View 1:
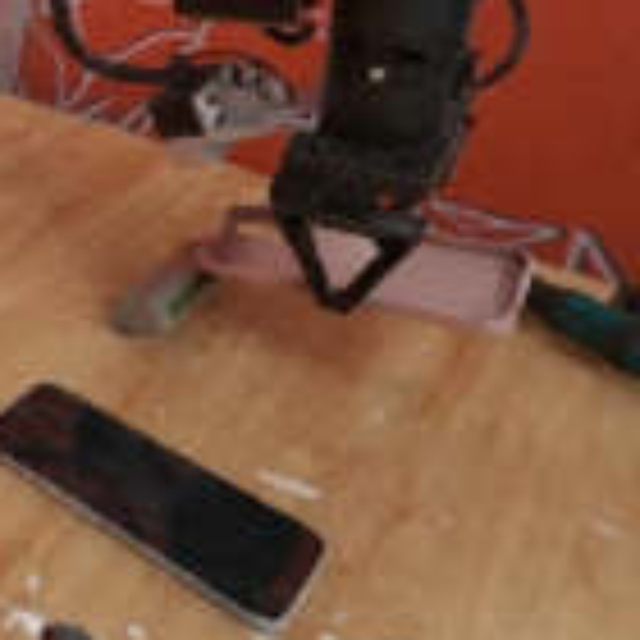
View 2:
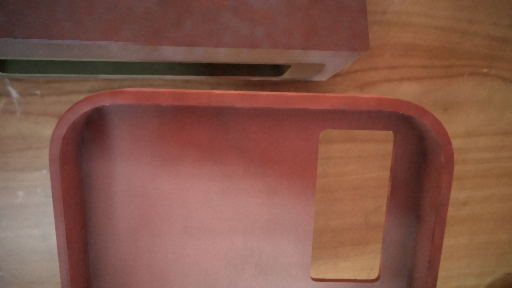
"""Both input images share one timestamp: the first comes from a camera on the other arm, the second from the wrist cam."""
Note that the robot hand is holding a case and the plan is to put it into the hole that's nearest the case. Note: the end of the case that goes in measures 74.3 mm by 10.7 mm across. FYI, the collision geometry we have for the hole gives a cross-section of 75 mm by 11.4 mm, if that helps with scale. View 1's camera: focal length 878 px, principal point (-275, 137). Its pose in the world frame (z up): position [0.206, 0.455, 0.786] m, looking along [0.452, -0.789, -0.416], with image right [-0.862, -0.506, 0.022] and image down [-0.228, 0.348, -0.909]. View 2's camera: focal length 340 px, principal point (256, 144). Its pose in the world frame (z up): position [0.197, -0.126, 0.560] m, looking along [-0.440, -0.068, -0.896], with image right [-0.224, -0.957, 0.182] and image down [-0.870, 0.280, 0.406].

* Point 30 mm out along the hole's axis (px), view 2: (152, 183)

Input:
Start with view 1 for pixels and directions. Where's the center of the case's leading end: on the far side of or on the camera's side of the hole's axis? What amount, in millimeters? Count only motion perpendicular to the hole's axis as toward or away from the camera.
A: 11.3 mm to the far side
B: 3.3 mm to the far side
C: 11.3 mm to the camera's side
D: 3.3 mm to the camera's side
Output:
A

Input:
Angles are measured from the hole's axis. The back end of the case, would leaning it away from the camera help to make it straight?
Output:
No

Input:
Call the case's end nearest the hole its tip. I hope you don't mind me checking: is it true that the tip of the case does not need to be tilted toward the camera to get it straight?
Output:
Yes

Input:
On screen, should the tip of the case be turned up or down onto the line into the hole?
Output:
down

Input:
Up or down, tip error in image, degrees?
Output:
Up 17°
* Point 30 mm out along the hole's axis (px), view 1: (241, 288)
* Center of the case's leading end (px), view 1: (213, 234)
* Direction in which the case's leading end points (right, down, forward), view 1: [-0.67, -0.12, 0.74]
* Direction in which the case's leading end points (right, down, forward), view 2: [0.03, -0.98, -0.21]
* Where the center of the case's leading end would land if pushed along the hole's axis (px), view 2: (251, 23)
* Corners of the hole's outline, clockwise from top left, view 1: (165, 303), (211, 261), (216, 277), (170, 321)
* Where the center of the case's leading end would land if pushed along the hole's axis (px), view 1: (192, 236)
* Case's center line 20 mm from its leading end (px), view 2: (252, 192)
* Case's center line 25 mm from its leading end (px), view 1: (255, 242)
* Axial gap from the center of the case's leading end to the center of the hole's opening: 13.4 mm
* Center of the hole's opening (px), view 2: (150, 69)

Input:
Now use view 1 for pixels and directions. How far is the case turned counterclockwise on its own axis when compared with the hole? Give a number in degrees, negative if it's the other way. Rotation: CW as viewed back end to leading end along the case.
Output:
11
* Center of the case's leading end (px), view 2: (255, 92)
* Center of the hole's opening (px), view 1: (192, 290)

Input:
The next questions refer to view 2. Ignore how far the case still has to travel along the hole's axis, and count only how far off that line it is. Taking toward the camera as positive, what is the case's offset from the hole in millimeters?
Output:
28.6 mm

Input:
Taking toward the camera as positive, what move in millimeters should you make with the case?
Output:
-28.6 mm

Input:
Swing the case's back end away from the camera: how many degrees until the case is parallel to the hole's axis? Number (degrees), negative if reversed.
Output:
-17

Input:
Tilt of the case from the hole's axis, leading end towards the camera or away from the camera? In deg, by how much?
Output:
17 degrees towards
